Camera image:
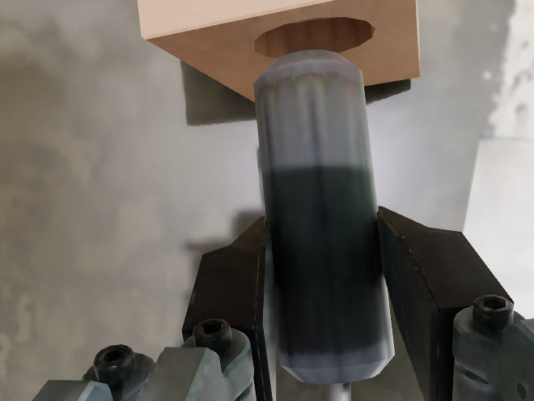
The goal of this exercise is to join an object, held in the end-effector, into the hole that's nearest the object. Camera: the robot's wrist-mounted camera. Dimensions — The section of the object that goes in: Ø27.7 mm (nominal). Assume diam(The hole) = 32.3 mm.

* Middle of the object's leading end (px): [306, 65]
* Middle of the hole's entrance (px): [313, 40]
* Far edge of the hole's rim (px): [314, 57]
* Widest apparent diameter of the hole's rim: 124 px
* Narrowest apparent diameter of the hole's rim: 39 px
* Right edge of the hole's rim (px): [375, 32]
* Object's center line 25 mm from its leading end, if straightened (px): [316, 164]
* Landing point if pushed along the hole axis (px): [303, 35]
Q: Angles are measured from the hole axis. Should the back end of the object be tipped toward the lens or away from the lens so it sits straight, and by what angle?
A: Away from the lens, 7°
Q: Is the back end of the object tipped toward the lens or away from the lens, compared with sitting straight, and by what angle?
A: Toward the lens, 7°
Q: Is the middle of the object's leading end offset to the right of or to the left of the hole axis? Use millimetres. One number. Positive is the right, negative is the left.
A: -2
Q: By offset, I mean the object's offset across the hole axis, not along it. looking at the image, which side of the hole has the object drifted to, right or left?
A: left
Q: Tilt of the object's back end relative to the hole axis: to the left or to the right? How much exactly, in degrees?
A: 1° left
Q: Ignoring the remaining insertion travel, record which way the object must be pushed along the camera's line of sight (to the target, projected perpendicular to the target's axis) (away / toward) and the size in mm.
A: Away, 5 mm
